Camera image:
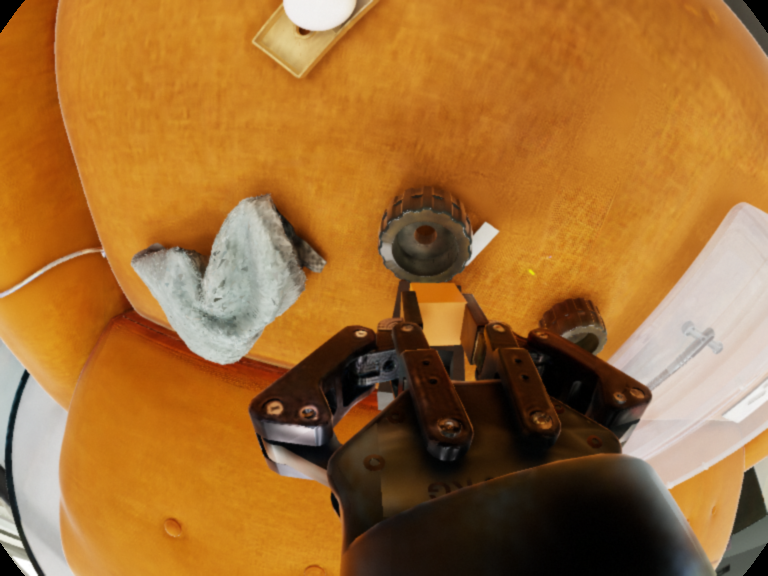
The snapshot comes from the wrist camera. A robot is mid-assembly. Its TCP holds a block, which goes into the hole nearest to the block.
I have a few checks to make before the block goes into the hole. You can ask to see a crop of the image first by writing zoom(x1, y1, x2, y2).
zoom(340, 230, 520, 410)
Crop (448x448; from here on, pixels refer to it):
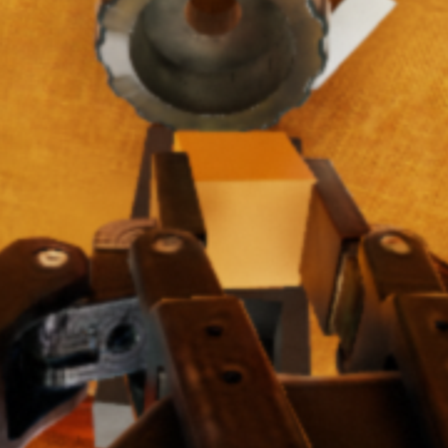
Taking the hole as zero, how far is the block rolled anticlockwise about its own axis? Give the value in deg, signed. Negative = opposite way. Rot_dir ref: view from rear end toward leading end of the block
13
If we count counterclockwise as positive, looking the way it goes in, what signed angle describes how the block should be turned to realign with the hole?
-13°
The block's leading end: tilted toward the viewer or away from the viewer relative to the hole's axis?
toward
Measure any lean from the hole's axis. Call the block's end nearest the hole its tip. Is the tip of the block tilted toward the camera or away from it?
toward
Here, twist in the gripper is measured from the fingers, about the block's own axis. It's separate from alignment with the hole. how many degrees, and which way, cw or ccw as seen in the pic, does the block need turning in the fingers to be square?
4° cw
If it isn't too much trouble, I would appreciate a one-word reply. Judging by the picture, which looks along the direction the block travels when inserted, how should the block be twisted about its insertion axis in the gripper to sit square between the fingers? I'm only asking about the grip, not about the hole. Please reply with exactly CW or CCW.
CW
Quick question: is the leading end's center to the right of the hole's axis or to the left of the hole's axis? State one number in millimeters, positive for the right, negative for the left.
-1
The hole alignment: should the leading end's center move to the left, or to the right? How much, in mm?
right, 1 mm
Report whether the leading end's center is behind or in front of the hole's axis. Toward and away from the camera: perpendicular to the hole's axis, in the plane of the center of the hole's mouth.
behind
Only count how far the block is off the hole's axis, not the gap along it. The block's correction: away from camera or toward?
Toward the camera.
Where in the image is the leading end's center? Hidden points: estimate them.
(230, 257)
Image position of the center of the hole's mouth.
(221, 342)
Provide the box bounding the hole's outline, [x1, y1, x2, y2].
[154, 291, 282, 397]
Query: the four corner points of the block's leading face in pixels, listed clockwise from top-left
(167, 231), (271, 229), (300, 286), (183, 290)
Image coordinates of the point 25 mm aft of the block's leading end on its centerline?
(242, 155)
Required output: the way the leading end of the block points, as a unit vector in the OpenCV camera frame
[-0.03, 0.92, 0.39]
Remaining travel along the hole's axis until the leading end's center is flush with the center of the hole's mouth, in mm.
23 mm
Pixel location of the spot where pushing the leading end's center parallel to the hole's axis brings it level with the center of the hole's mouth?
(221, 323)
